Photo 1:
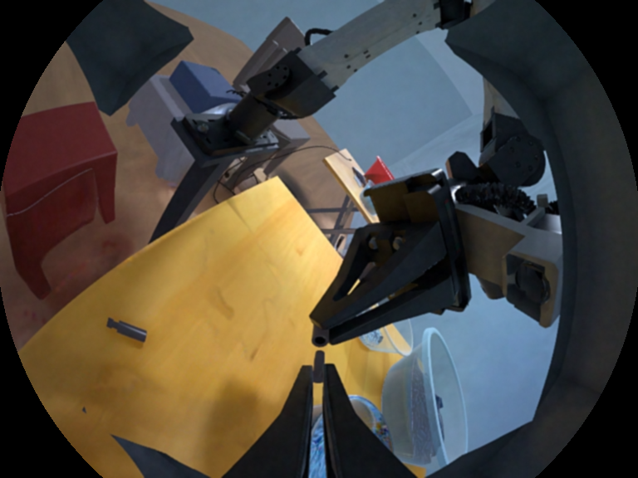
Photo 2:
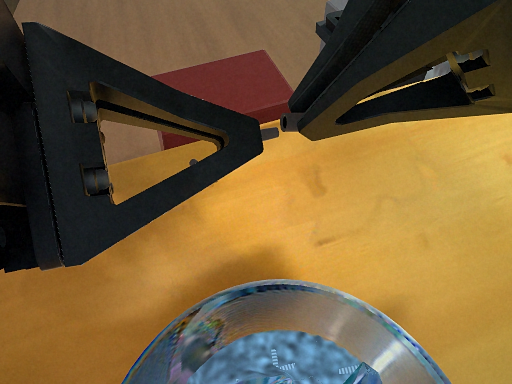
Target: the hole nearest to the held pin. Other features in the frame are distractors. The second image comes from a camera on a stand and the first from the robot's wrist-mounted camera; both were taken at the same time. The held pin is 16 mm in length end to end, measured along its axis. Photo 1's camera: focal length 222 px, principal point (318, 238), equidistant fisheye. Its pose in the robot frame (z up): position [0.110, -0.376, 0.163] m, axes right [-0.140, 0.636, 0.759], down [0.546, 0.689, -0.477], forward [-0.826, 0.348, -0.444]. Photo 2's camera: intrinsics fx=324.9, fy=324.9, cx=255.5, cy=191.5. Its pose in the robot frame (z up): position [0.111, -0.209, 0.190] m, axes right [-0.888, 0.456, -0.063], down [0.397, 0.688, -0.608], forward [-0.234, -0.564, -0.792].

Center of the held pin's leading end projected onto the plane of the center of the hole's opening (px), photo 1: (320, 347)
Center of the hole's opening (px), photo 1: (319, 341)
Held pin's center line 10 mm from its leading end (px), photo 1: (318, 369)
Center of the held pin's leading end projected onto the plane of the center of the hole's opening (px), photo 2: (285, 131)
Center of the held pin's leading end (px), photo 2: (276, 132)
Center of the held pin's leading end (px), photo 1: (320, 352)
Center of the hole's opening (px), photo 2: (283, 122)
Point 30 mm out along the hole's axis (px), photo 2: (217, 123)

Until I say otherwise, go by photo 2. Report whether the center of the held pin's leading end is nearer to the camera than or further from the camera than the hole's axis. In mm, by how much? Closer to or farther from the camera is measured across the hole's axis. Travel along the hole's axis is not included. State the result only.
1.4 mm nearer
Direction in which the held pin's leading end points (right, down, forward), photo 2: [0.92, -0.24, 0.31]
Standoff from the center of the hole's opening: 3.8 mm
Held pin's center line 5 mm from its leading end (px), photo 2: (266, 134)
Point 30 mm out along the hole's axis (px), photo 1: (315, 388)

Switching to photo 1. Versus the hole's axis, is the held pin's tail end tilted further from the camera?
Yes

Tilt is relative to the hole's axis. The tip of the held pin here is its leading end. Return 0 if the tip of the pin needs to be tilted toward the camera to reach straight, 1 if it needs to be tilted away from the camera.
1

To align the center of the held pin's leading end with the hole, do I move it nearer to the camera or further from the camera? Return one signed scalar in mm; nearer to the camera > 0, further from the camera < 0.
4.3

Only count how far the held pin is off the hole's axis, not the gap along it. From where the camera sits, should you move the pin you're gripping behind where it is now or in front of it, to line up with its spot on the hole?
In front
